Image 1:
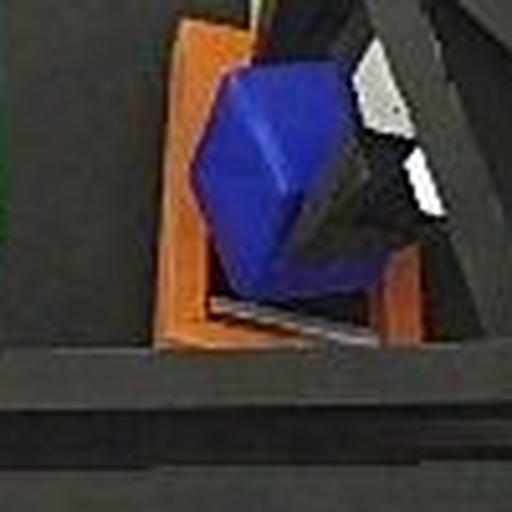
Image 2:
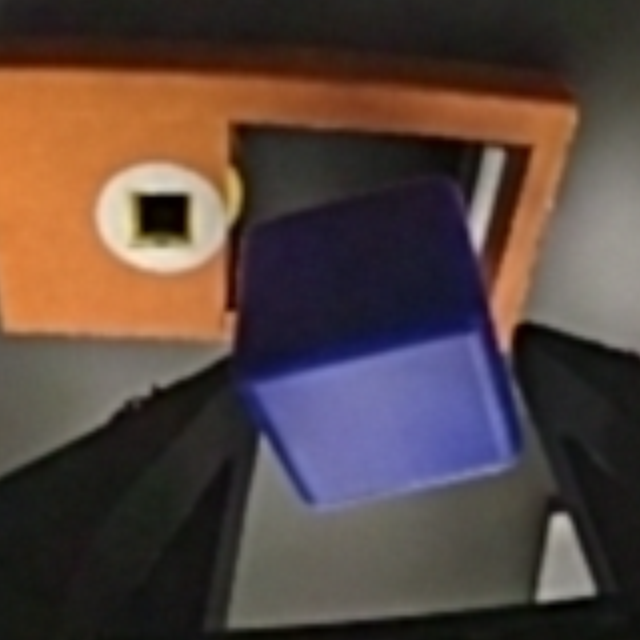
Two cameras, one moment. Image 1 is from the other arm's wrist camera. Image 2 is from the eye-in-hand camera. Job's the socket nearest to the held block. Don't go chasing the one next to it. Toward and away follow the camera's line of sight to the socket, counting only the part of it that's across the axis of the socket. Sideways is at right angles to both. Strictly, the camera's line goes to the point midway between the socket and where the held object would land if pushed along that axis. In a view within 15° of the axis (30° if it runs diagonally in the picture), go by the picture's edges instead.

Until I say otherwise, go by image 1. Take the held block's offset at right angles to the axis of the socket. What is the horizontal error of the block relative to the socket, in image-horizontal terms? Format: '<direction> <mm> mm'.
left 5 mm
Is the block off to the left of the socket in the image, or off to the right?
It's off to the left.
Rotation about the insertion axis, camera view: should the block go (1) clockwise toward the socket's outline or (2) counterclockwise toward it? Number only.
1
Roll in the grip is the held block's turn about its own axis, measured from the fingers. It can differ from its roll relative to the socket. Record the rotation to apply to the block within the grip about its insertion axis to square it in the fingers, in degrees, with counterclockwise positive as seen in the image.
-11°
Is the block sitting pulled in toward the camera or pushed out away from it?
Pulled in toward the camera, 2 mm.
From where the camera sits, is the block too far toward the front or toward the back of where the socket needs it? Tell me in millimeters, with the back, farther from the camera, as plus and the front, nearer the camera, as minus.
-2 mm
